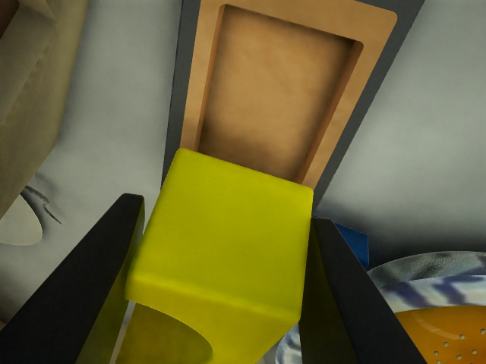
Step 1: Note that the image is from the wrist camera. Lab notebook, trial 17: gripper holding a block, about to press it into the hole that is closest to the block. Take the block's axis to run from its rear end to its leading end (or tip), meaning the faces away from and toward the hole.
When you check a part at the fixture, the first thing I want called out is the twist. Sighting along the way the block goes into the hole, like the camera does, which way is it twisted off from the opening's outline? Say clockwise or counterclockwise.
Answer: clockwise
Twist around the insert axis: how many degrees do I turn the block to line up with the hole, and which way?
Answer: 4°, counterclockwise
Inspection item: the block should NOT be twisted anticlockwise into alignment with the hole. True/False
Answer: False
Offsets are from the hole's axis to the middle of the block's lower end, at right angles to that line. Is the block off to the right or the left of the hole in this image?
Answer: The left
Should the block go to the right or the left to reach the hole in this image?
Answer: The right
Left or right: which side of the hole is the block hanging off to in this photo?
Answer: left
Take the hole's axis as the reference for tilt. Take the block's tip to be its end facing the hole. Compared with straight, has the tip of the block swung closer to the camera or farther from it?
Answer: closer
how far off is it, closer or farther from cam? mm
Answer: farther, 18 mm
